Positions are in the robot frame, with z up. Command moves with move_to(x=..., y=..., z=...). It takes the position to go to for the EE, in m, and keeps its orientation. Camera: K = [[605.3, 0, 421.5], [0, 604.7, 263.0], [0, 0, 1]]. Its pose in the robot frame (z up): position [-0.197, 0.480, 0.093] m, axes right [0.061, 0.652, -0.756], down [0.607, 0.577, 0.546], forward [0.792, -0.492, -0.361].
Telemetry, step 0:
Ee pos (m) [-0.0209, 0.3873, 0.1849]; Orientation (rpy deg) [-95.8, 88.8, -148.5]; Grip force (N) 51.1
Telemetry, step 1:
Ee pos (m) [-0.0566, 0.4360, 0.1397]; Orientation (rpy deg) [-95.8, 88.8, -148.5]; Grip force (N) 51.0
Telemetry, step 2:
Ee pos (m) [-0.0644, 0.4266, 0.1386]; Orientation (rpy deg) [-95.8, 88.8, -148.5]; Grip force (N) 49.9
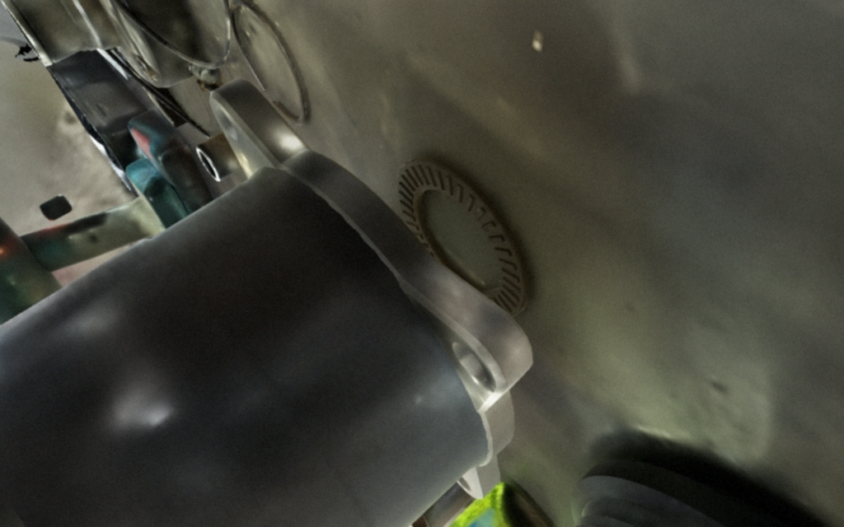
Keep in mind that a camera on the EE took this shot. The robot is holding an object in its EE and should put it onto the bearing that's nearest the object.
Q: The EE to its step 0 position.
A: move_to(x=-0.0209, y=0.3873, z=0.1849)
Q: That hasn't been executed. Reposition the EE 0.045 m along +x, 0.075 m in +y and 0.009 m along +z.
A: move_to(x=-0.0194, y=0.5016, z=0.1476)
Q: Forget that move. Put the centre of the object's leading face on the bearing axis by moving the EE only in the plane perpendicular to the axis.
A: move_to(x=-0.0671, y=0.4278, z=0.1386)
